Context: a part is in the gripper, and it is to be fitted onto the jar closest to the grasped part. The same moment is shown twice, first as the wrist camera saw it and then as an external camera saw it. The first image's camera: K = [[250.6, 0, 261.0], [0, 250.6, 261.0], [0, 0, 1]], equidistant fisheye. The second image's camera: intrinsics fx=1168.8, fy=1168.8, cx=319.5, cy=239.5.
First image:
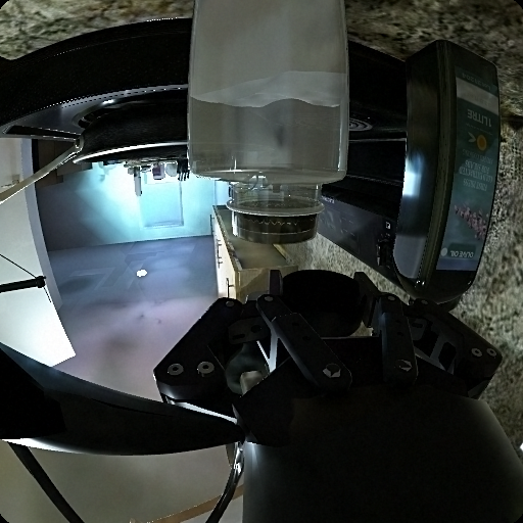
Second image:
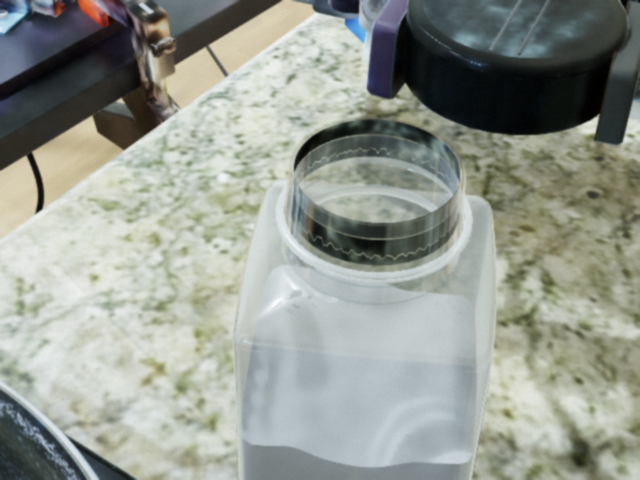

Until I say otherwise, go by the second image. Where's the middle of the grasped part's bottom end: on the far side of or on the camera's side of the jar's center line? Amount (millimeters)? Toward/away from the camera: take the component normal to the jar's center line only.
Far side, 5.4 mm
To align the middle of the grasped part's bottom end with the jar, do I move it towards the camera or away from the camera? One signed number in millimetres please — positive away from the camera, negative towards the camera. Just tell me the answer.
-5.4
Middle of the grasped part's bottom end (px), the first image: [323, 287]
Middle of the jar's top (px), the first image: [274, 231]
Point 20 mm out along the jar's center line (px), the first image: [273, 262]
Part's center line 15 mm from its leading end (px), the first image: [320, 308]
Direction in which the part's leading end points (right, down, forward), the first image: [0.02, -0.92, -0.38]
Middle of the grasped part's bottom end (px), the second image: [508, 74]
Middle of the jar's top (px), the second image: [377, 168]
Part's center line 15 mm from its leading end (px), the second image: [515, 23]
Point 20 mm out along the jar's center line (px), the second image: [381, 108]
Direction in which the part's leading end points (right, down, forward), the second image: [-0.01, 0.76, 0.65]
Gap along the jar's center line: 30.8 mm
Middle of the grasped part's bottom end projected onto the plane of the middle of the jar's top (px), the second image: [493, 168]
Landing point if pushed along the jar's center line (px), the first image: [329, 238]
